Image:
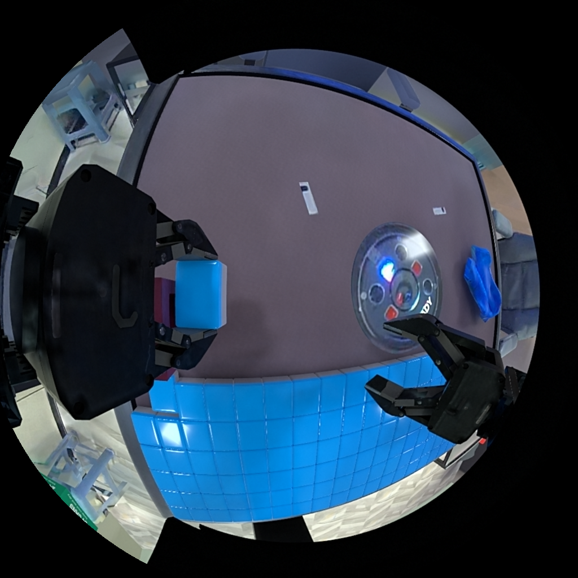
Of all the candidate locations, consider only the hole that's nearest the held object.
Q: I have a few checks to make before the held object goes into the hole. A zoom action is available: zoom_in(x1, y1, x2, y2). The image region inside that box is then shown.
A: zoom_in(70, 180, 310, 420)
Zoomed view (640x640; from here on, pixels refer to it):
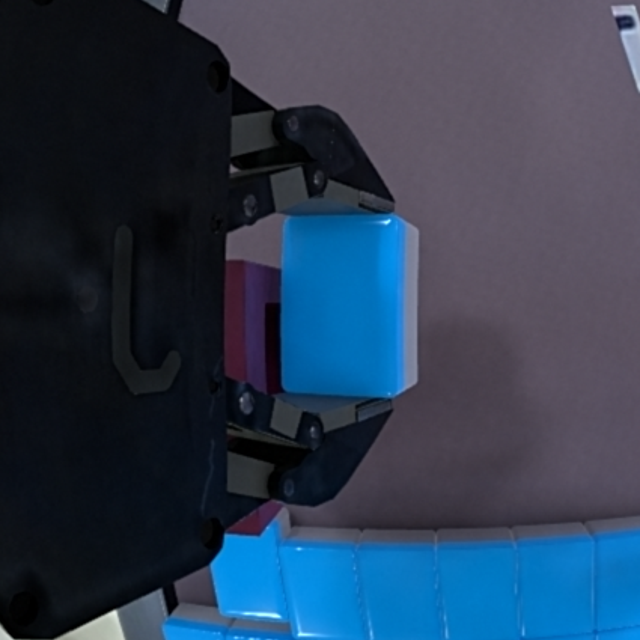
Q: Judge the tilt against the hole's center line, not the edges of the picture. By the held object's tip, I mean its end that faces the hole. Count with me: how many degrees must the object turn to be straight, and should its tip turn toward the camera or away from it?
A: 10.1 degrees, toward the camera.
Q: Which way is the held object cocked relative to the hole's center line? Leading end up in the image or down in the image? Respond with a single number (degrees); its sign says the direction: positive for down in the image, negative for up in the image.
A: -1.3
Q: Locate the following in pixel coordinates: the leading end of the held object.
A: [298, 304]
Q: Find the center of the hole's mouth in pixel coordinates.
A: [280, 387]
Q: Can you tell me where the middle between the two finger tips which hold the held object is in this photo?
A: [354, 305]
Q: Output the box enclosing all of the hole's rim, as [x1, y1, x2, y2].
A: [264, 302, 296, 481]
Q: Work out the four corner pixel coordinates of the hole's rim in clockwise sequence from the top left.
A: [264, 302], [290, 303], [296, 457], [273, 481]
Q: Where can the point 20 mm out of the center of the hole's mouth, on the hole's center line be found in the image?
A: [339, 388]
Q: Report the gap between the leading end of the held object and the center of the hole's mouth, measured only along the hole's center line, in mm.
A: 7.0 mm
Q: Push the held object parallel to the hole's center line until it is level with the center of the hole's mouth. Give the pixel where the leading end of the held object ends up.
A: [277, 304]
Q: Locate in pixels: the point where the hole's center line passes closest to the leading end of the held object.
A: [300, 387]
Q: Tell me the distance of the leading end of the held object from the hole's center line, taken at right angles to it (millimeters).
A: 26.1 mm
